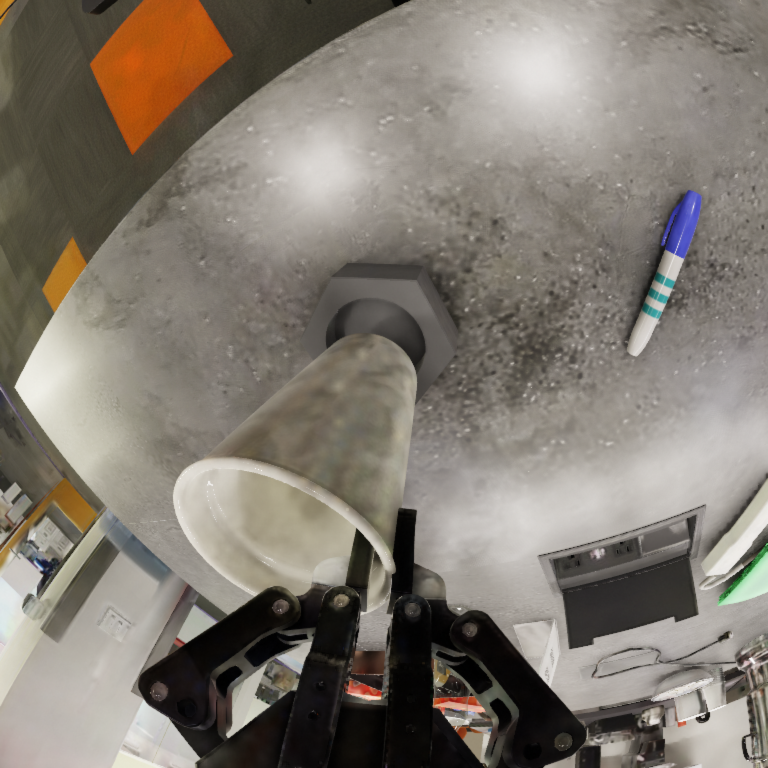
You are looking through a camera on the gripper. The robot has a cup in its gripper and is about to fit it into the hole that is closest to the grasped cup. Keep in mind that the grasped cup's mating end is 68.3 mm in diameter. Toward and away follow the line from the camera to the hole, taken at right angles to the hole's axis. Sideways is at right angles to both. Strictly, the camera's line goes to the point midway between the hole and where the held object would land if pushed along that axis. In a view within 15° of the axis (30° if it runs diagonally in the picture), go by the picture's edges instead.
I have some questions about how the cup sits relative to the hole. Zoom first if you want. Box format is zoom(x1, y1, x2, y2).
zoom(180, 170, 640, 630)
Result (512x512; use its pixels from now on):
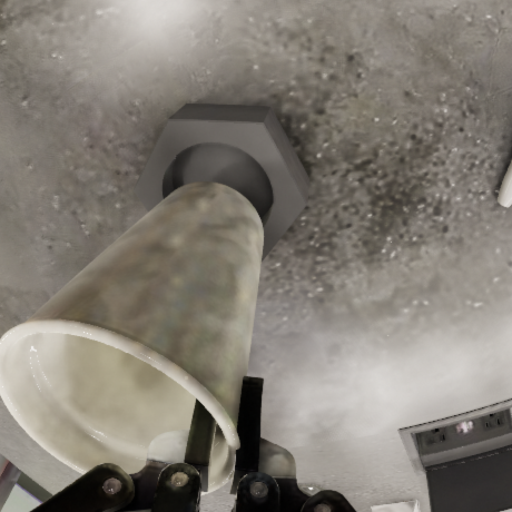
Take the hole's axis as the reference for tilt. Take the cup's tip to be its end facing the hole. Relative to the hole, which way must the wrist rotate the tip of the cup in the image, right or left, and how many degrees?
Left, 2 degrees
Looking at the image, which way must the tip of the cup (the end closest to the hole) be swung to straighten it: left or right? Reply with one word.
left
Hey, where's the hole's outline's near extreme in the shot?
[239, 148]
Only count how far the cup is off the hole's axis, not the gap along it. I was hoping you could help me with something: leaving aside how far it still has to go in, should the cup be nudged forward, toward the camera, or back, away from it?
forward
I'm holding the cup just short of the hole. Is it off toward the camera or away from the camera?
It's off away from the camera.
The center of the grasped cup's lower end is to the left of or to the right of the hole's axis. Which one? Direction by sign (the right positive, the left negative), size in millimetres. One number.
6.0
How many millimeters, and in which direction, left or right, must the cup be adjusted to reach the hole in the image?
6.0 mm, left
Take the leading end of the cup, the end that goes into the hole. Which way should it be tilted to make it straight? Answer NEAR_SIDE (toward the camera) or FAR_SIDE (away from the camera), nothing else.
NEAR_SIDE
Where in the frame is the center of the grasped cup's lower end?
[210, 231]
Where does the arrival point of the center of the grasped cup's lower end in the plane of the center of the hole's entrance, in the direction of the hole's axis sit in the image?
[219, 210]
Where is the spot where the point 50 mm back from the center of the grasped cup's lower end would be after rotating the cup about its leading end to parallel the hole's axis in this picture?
[186, 281]
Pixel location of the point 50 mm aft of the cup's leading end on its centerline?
[186, 276]
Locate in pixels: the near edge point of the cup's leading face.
[232, 187]
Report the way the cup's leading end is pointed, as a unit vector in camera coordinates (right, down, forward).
[0.21, -0.46, 0.86]
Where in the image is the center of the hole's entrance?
[216, 196]
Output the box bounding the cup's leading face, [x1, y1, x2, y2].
[159, 180, 263, 276]
